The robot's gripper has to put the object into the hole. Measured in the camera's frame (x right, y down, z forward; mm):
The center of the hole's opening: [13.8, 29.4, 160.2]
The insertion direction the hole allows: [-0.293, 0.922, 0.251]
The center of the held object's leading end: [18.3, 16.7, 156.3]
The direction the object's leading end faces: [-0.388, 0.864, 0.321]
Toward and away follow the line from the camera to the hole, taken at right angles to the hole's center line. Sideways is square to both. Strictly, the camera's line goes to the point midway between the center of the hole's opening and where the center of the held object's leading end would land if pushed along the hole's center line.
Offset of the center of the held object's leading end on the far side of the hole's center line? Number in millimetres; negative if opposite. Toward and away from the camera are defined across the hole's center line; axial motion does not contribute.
-0.3
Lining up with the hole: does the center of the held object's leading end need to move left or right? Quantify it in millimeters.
Left, 0.5 mm
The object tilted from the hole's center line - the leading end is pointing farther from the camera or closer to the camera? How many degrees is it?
Farther, 3°
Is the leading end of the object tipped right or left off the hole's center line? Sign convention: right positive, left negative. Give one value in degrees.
-7
